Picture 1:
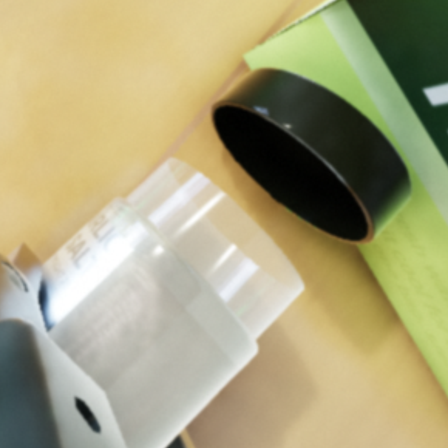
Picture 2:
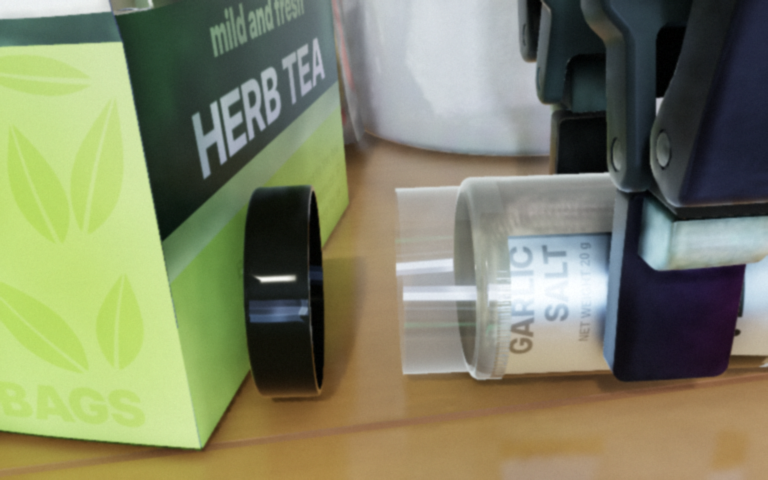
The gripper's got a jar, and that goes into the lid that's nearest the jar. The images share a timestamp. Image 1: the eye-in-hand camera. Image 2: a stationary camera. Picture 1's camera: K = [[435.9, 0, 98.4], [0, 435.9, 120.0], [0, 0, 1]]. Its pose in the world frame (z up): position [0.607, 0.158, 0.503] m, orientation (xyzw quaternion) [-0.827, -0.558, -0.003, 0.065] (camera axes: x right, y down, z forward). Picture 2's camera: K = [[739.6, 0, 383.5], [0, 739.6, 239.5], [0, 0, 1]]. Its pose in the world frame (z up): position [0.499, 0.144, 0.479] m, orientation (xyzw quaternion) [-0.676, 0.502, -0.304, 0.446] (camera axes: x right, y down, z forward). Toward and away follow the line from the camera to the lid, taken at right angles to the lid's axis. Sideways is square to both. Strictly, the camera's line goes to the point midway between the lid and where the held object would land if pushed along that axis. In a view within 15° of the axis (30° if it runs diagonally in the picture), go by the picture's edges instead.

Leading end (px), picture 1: x=229, y=221
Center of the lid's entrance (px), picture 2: x=317, y=289
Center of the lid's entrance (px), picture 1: x=281, y=172
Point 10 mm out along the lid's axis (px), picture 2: x=363, y=287
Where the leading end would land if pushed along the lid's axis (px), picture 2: x=316, y=283
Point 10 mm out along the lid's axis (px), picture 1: x=252, y=201
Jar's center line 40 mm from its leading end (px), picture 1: x=99, y=348
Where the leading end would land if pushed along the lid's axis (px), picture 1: x=282, y=169
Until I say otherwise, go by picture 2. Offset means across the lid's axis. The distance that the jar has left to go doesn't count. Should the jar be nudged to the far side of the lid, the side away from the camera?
Yes
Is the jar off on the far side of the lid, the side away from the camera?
No
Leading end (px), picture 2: x=399, y=280
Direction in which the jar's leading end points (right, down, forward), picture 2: [-1.00, 0.04, -0.01]
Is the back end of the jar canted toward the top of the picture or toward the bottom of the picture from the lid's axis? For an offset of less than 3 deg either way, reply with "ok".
ok
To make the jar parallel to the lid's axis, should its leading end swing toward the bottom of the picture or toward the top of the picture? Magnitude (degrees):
0 deg
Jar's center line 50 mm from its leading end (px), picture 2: x=630, y=271
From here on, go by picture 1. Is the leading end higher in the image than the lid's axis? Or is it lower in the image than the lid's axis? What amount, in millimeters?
Higher, 0.3 mm
